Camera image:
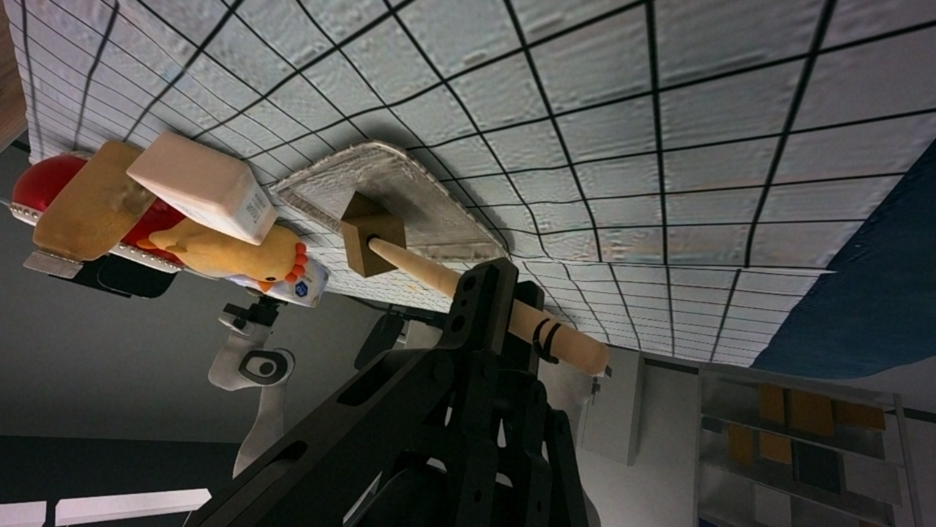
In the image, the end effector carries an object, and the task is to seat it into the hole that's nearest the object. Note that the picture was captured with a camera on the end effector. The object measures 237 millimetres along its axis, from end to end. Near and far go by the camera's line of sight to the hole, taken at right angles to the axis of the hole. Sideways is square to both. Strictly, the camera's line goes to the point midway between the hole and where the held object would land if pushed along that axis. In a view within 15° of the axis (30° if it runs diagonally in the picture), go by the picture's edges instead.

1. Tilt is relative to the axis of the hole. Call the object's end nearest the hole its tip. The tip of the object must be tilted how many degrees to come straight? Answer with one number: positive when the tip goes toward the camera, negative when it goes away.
+9.5°

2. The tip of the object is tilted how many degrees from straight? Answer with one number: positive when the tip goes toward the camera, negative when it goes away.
-9.5°

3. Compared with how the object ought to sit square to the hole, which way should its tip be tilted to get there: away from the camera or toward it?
Toward it

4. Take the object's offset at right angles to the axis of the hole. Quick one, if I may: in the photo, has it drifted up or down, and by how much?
Down, 2 mm

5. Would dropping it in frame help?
No

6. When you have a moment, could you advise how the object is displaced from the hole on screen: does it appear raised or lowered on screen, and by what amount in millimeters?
Lowered, 2 mm
